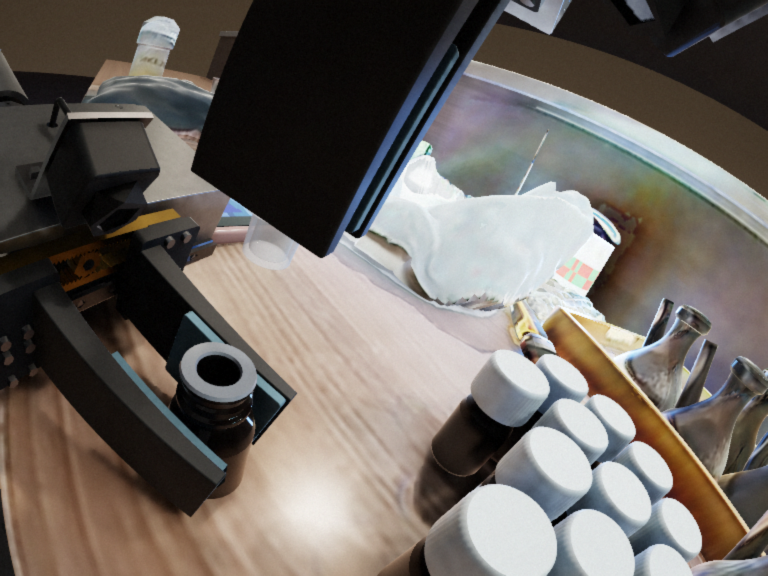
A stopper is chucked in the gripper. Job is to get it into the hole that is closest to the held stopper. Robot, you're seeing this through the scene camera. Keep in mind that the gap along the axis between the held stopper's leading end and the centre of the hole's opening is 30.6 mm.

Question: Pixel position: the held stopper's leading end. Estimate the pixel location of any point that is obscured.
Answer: [266, 255]
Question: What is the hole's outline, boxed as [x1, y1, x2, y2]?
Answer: [196, 352, 241, 385]
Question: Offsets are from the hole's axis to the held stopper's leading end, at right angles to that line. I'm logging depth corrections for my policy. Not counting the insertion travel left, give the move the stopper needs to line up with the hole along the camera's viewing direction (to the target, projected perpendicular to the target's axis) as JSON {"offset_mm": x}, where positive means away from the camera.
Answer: {"offset_mm": -2.0}
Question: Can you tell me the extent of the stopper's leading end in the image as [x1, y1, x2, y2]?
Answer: [241, 241, 289, 270]
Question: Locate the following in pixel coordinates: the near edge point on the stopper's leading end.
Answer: [263, 268]
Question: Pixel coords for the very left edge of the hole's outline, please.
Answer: [196, 362]
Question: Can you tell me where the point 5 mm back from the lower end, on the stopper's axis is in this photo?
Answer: [274, 233]
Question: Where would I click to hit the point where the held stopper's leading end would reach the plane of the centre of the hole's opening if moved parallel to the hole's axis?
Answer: [237, 366]
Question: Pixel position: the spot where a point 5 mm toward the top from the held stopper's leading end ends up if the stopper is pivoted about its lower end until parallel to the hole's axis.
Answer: [272, 233]
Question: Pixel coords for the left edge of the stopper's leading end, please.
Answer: [242, 247]
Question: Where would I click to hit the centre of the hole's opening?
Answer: [218, 368]
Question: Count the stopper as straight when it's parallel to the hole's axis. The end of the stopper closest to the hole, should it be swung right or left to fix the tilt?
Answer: It should be swung right.
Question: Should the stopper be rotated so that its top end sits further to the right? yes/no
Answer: no
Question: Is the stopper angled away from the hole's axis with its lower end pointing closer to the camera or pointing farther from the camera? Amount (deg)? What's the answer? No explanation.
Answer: 2 degrees farther
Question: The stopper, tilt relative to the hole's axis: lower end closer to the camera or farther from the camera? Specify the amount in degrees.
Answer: 2 degrees farther
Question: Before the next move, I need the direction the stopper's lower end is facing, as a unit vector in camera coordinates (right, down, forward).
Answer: [-0.46, 0.79, 0.41]
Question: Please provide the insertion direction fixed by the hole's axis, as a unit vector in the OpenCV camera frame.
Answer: [-0.39, 0.82, 0.41]
